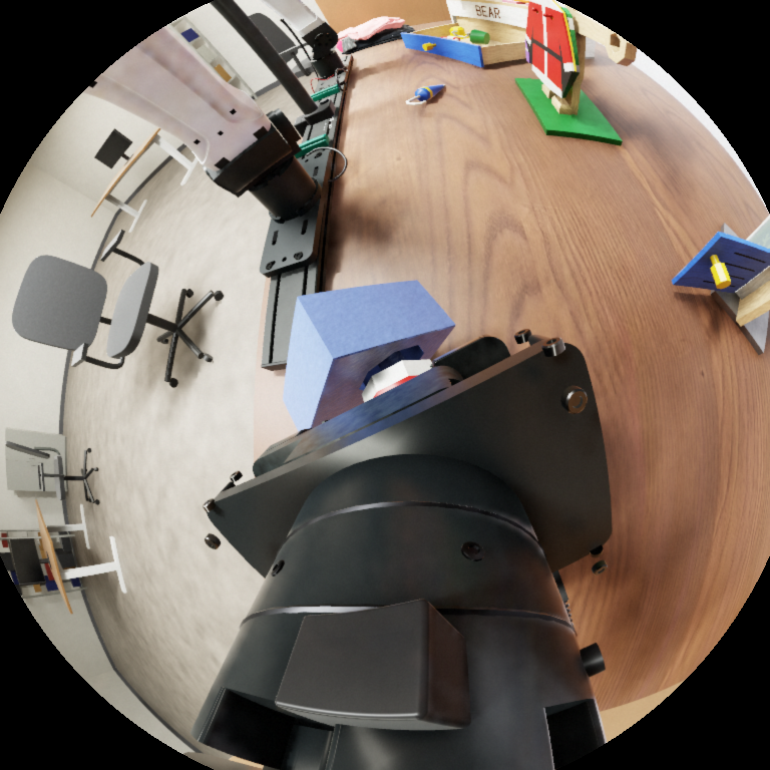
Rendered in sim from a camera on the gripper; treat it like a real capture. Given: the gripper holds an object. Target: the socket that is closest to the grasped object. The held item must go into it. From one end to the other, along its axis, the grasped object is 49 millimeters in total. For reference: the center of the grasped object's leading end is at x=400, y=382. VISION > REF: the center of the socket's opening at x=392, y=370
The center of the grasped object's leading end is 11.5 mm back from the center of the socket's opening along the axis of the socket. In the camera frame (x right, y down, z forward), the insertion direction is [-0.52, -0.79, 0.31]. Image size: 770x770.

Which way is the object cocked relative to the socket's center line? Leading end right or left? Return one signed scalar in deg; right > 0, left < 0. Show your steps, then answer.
Leading end at x=400, y=382
10 mm back along its center line: x=406, y=398
If it were straight, that would be at x=410, y=397
The difference has a component of 3.6 px left
At about 1.91 px/mm, that's 3.6 / 1.91 = 1.9 mm
Its tail end leans asin(1.9 / 10) = 11° that way, so its leading end points right
Answer: +11
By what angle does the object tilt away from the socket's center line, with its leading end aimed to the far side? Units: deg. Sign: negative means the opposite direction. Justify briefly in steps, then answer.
If it were straight, the object would be seen about 73° from end-on
It's seen about 63° from end-on
Its tail end leans 73 - 63 = 10° to the near side, so its leading end points to the far side
Answer: +10
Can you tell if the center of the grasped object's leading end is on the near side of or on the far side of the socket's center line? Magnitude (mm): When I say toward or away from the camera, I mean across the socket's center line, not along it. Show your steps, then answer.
Leading end at x=400, y=382, socket at x=392, y=370
Gap along the axis ≈ 11.5 mm
Pushed straight in, it lands at x=389, y=365
Its miss has a component of 6.0 px to the near side
Scale that way ≈ 0.61 px/mm
Offset = 6.0 / 0.61 = 9.8 mm
Answer: Near side, 9.8 mm
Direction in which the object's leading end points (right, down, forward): [-0.31, -0.83, 0.46]
